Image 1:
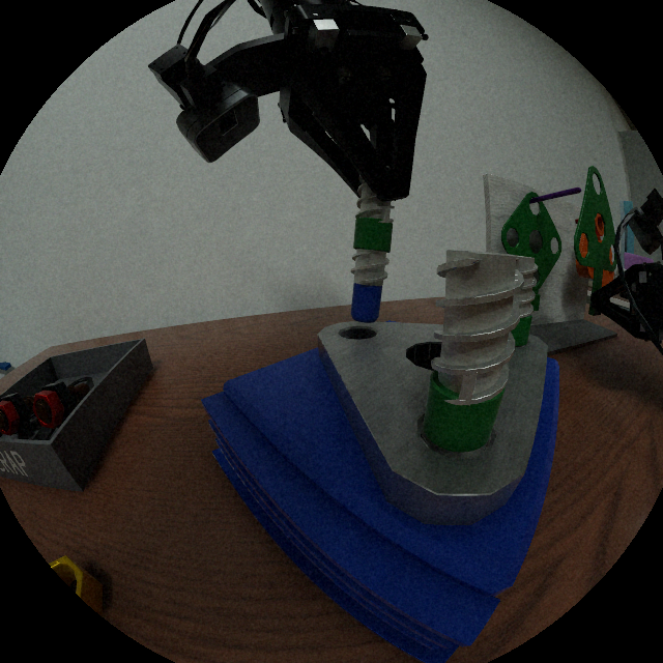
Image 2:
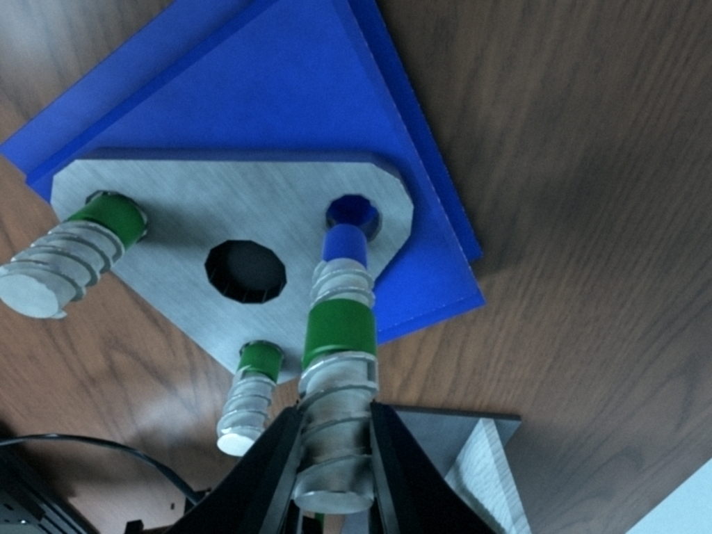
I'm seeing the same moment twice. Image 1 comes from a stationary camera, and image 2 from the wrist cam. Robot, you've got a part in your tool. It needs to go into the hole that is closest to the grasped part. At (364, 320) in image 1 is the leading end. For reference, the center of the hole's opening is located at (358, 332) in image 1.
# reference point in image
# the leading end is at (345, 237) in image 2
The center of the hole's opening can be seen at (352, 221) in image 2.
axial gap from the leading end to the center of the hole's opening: 7.7 mm
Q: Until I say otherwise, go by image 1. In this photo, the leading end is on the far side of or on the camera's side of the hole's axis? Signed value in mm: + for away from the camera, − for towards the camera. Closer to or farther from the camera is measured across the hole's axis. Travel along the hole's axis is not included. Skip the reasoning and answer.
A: -1.6
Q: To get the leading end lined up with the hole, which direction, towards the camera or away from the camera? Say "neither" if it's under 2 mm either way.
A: neither
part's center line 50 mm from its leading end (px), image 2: (340, 352)
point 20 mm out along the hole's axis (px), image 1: (357, 298)
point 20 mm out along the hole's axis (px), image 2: (351, 249)
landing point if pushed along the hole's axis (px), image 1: (364, 333)
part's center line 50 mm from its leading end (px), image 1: (373, 230)
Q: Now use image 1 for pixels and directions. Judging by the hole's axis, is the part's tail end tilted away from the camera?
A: yes
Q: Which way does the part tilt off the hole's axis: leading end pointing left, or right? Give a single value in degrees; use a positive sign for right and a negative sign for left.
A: -7.6
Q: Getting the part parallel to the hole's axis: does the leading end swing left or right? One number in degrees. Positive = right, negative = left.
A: 7.6
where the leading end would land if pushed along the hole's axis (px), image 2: (345, 227)
